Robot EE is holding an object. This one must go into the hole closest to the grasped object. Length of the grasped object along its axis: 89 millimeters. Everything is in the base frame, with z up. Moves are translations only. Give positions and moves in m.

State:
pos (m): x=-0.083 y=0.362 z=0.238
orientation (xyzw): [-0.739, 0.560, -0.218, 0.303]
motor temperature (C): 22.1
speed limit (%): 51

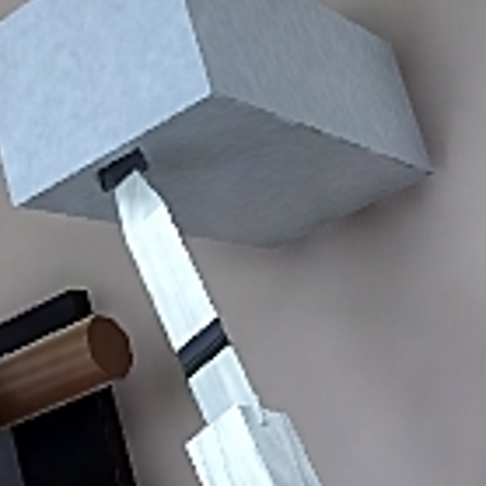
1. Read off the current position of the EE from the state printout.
x=-0.083 y=0.362 z=0.238
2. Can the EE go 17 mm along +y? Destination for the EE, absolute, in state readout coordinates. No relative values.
x=-0.083 y=0.379 z=0.238
